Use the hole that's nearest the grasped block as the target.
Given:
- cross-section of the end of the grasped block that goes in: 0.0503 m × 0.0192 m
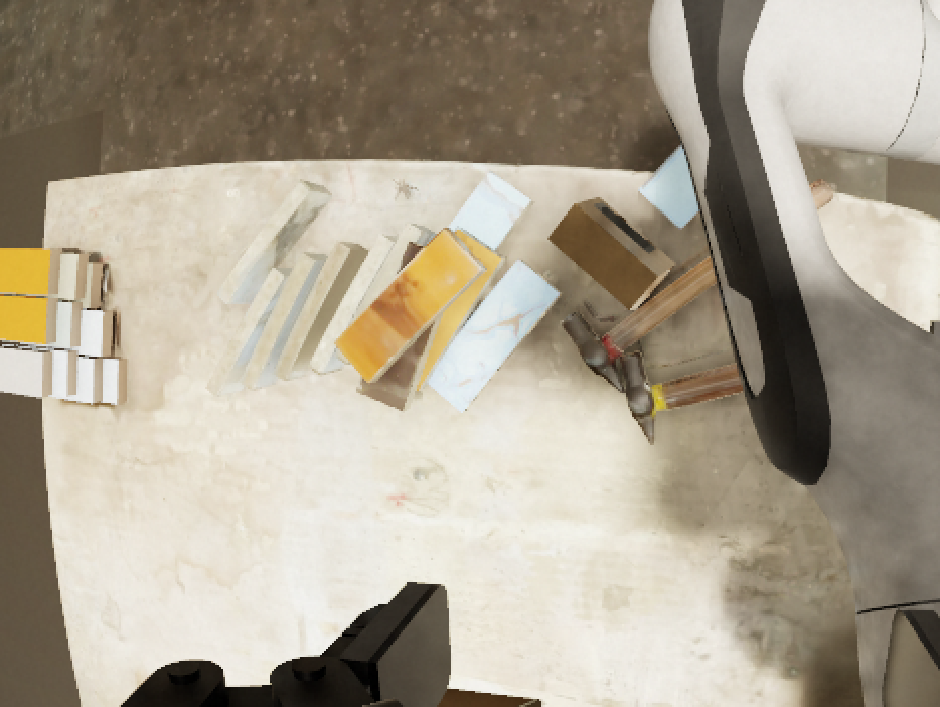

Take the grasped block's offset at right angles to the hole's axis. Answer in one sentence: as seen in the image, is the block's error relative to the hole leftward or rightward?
Its error is rightward.
